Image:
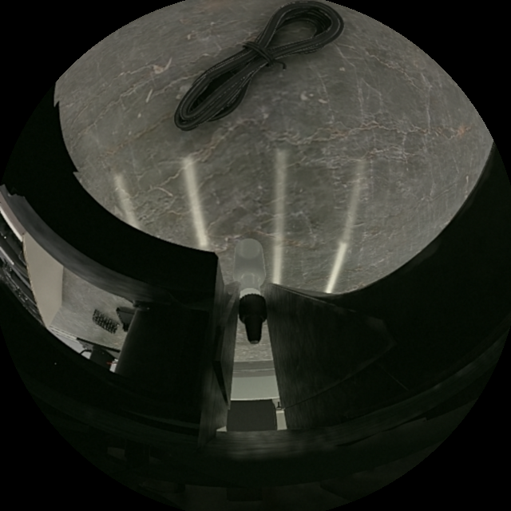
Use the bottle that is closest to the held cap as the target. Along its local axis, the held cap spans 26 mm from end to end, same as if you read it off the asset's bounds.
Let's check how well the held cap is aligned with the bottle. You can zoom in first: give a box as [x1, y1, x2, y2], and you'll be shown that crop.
[200, 270, 300, 370]
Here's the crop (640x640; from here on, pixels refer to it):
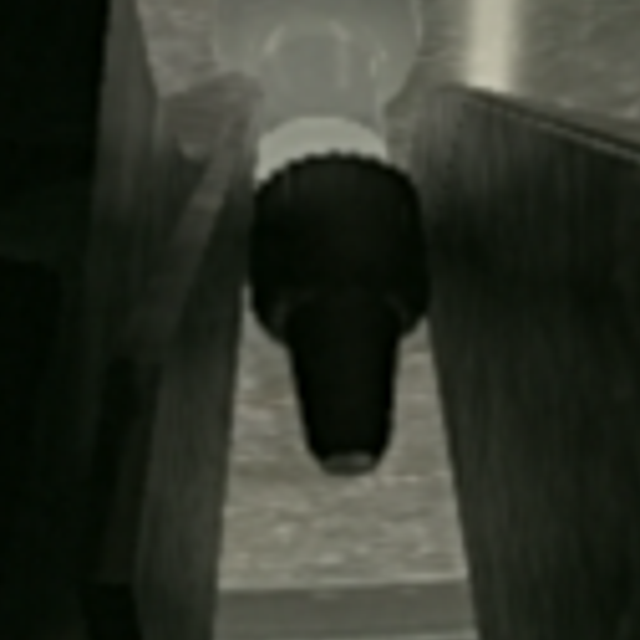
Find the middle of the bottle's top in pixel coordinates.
[319, 161]
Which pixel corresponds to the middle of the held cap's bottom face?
[335, 204]
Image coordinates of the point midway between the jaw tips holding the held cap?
[338, 53]
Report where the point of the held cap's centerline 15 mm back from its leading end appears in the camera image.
[343, 350]
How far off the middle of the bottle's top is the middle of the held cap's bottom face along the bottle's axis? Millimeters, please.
1 mm
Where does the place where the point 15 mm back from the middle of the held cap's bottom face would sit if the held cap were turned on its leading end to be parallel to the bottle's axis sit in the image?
[341, 349]
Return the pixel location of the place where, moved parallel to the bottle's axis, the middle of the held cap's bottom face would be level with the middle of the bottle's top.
[335, 192]
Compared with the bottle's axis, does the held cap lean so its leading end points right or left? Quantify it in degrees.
left, 1°
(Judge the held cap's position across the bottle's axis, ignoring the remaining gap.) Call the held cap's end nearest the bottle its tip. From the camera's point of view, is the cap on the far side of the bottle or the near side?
The far side
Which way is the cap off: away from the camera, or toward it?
away
